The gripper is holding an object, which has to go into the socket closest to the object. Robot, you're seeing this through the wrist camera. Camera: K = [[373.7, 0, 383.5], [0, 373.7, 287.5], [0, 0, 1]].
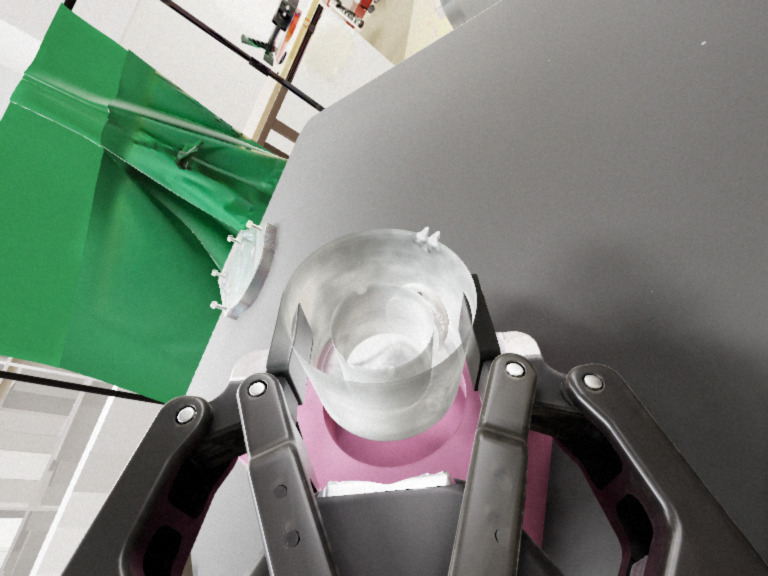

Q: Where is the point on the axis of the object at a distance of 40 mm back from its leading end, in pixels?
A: (380, 311)

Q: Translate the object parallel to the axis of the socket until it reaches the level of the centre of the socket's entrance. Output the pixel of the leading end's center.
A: (391, 378)

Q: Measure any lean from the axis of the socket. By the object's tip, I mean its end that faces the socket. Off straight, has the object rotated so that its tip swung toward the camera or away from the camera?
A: Away from the camera

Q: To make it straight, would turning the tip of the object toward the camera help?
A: Yes

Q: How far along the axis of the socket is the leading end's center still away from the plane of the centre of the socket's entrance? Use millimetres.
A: 7 mm

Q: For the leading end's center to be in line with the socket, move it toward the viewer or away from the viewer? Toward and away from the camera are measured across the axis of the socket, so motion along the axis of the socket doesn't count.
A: toward

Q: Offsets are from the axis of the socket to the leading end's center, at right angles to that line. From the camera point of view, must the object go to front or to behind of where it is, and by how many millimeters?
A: To front, 6 mm

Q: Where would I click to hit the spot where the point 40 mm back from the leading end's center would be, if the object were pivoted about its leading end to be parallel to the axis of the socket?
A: (363, 304)

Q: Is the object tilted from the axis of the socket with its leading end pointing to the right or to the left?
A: left

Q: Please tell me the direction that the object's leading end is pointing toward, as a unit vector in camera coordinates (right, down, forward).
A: [0.07, 0.64, 0.76]

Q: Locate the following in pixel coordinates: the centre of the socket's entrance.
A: (392, 391)

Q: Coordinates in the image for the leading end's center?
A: (387, 369)
